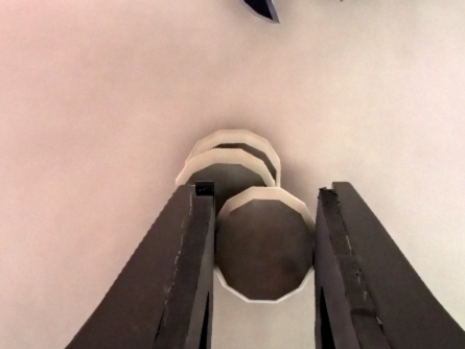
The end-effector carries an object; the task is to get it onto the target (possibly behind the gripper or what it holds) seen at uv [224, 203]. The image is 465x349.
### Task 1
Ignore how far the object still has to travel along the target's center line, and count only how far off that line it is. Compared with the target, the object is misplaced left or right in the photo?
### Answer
Right

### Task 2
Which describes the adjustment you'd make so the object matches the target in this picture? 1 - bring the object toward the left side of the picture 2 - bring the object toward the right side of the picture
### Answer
1

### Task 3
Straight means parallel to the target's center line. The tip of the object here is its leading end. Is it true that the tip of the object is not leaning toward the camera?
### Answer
Yes

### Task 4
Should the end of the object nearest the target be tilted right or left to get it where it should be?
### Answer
left

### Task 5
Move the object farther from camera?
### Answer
No

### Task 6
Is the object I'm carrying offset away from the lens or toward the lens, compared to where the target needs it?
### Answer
It's offset away from the lens.
